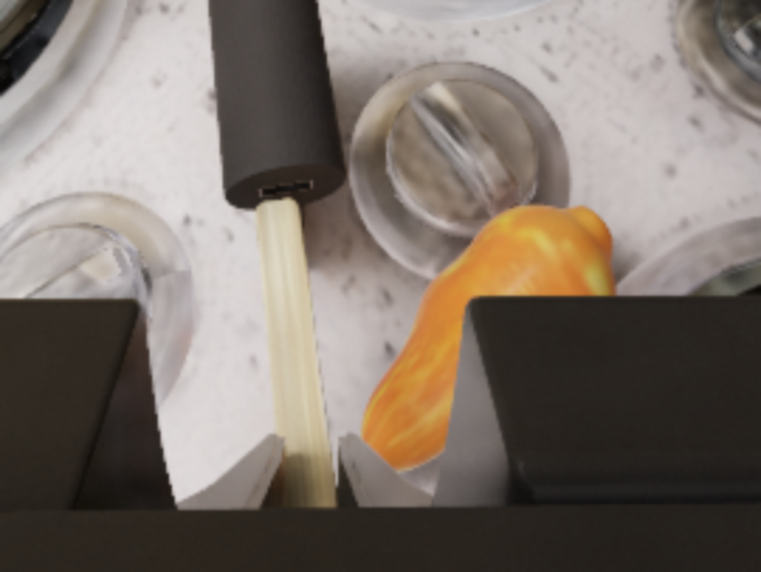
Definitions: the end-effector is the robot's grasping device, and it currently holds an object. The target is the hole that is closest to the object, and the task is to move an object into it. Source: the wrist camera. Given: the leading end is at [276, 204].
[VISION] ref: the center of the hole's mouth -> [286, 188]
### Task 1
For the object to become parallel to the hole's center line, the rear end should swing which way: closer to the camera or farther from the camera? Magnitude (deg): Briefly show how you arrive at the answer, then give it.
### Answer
If it were straight, the object would be seen about 72° from end-on
It's seen about 62° from end-on
Its rear end leans 72 - 62 = 10° closer to the camera, so its leading end points farther from the camera
Answer: farther, 10 deg
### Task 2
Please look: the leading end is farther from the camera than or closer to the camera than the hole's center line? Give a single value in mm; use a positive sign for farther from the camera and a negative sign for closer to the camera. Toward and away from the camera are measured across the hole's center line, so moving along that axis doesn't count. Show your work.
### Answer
Leading end at [276, 204], hole at [286, 188]
Gap along the axis ≈ 2.5 mm
Pushed straight in, it lands at [274, 190]
Its miss has a component of 0.2 px farther from the camera
Scale that way ≈ 1.87 px/mm
Offset = 0.2 / 1.87 = 0.1 mm
Answer: 0.1
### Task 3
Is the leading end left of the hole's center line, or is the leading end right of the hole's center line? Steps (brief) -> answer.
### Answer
Leading end at [276, 204], hole at [286, 188]
Gap along the axis ≈ 2.5 mm
Pushed straight in, it lands at [274, 190]
Its miss has a component of 12.0 px left
Scale that way ≈ 5.45 px/mm
Offset = 12.0 / 5.45 = 2.2 mm
Answer: left
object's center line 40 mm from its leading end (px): [305, 457]
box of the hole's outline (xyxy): [260, 180, 311, 196]
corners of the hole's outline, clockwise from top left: [260, 189], [311, 180], [311, 188], [261, 196]
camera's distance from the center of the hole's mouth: 18.7 cm
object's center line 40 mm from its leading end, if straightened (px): [306, 467]
